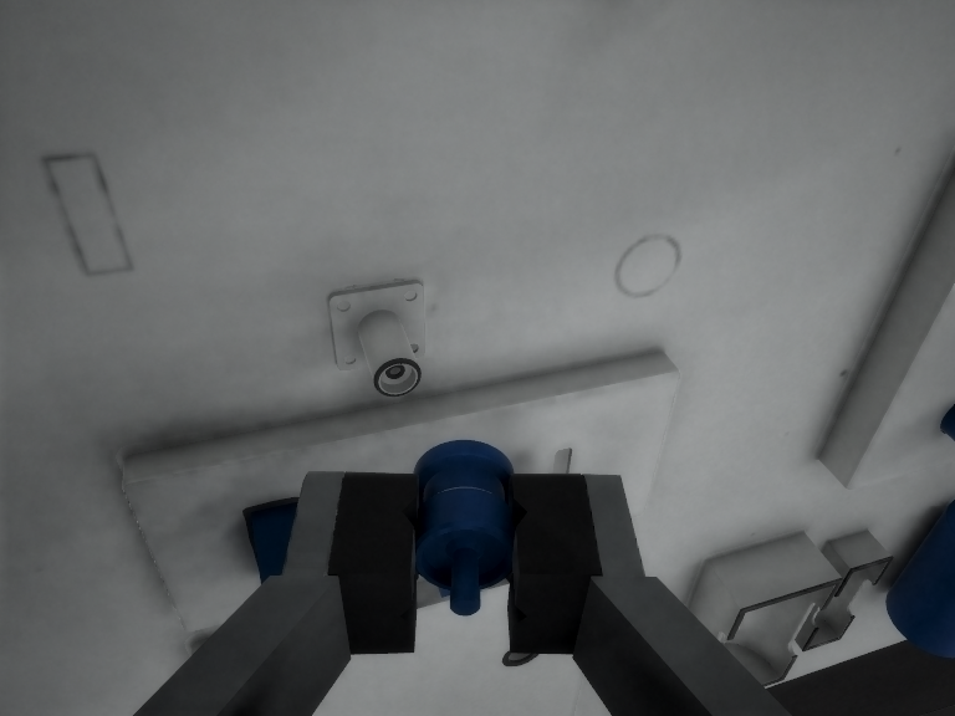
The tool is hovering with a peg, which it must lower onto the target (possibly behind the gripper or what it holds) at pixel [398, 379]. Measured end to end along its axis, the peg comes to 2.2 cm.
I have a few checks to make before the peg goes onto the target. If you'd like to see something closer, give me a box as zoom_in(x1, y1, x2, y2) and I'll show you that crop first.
zoom_in(230, 230, 700, 700)
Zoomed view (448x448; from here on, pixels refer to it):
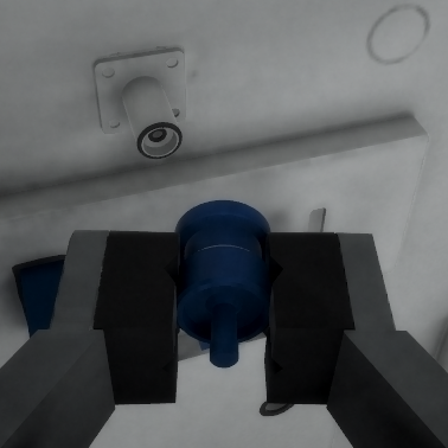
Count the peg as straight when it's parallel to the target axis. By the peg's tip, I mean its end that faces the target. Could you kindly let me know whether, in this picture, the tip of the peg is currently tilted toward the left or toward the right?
The tip is tilted toward the right.
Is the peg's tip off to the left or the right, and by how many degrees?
The right, 15°
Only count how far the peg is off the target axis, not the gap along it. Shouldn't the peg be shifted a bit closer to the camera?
No
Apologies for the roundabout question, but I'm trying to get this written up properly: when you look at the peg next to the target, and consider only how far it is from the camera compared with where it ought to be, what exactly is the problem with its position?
It's too close to the camera
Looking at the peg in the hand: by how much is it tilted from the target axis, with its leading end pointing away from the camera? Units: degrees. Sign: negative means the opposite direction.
+8
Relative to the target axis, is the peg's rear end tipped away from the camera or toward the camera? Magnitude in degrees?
Toward, 8°
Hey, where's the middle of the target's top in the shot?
[160, 142]
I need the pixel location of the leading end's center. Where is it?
[222, 234]
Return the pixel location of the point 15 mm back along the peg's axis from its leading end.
[223, 313]
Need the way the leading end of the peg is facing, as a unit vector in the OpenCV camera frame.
[-0.02, -0.57, 0.82]
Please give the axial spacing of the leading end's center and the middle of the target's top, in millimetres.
26.3 mm
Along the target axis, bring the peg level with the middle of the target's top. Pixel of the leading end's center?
[179, 128]
